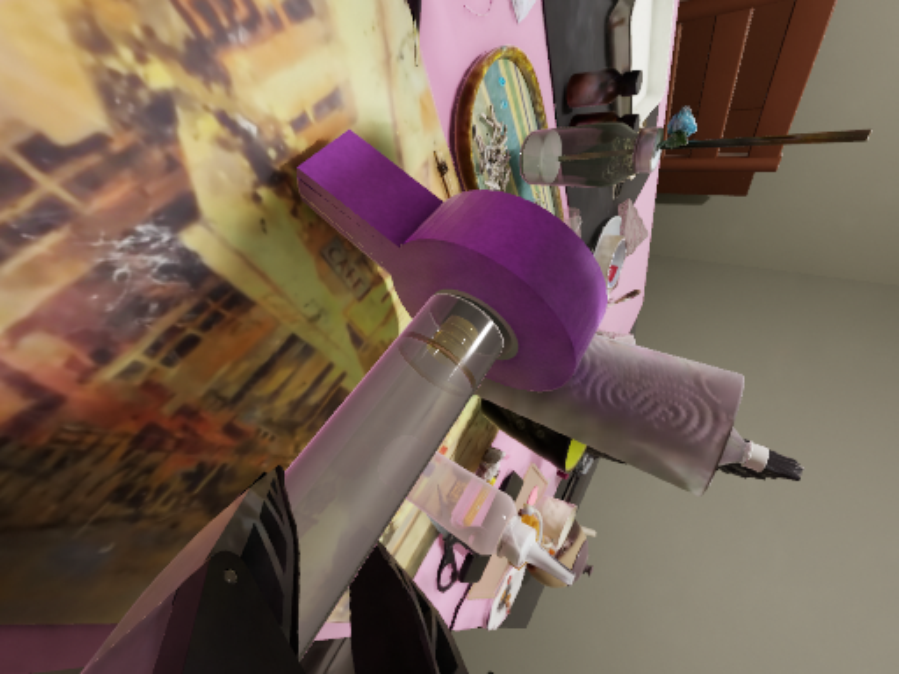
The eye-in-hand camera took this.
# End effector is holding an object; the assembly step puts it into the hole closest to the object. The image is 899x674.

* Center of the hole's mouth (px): (473, 326)
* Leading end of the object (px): (464, 326)
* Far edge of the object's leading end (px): (453, 341)
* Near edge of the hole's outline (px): (486, 309)
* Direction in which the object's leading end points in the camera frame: [0.54, -0.72, 0.42]
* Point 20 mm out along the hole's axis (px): (450, 357)
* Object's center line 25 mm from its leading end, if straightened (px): (434, 366)
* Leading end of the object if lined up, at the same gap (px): (467, 334)
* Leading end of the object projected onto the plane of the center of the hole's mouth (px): (470, 318)
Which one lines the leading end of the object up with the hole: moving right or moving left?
Right
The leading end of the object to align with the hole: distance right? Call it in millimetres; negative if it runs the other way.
3
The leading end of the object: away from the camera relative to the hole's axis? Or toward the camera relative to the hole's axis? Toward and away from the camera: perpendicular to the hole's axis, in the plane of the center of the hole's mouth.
Toward
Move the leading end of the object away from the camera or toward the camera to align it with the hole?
Away
